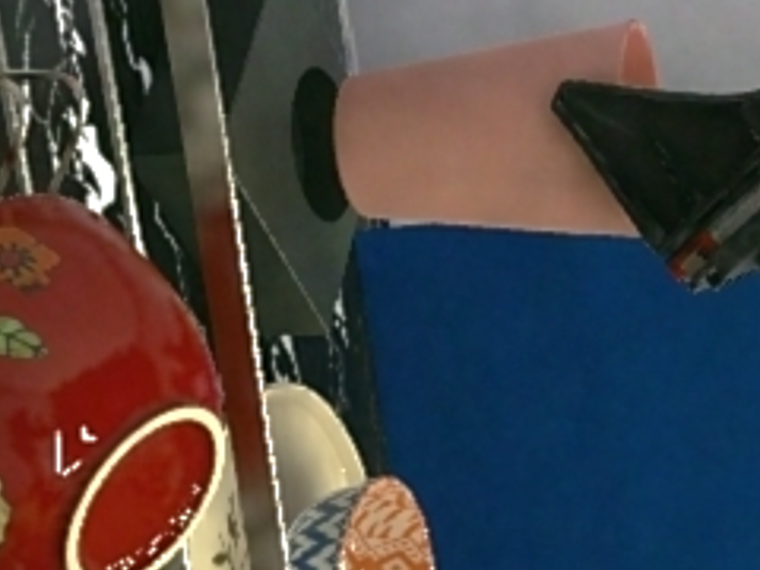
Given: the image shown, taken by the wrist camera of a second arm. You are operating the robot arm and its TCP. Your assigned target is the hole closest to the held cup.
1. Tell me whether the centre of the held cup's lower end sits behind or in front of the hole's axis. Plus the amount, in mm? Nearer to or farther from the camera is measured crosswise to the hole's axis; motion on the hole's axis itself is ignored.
Hard to tell from this view: somewhere between 19.0 mm in front and 4.0 mm in front. I'd look again from closer, or from another side.
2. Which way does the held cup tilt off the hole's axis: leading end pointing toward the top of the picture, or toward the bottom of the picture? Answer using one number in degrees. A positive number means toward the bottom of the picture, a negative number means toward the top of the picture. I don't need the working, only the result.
0
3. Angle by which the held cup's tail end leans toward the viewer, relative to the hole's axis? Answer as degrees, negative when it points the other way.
0
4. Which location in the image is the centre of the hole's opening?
(323,146)
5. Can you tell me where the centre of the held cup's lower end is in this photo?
(359,147)
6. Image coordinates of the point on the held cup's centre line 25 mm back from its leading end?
(412,144)
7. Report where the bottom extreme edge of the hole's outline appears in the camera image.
(332,222)
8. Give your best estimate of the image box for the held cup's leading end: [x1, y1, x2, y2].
[332, 75, 385, 217]
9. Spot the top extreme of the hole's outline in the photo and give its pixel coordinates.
(315,66)
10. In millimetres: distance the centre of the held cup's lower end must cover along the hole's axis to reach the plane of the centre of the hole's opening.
20.2 mm
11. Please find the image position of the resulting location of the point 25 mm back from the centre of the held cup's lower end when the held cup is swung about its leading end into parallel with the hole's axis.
(412,144)
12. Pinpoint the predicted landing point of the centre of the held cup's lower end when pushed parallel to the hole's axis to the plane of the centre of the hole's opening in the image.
(318,149)
